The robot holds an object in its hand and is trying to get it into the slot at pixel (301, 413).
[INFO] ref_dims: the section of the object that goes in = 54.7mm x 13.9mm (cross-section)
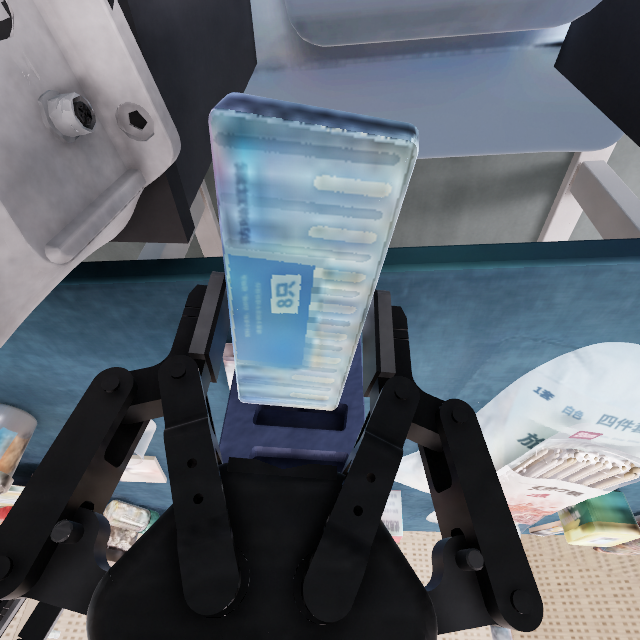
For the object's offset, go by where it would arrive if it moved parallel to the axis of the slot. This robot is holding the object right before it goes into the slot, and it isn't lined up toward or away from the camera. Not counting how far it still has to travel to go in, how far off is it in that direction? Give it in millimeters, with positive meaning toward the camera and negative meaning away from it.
+8.8 mm
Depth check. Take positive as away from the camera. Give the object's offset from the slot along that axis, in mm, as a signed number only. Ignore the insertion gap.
-8.8
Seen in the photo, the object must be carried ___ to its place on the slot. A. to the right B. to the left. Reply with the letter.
A
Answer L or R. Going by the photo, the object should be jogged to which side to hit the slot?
R
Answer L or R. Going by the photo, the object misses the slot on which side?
L
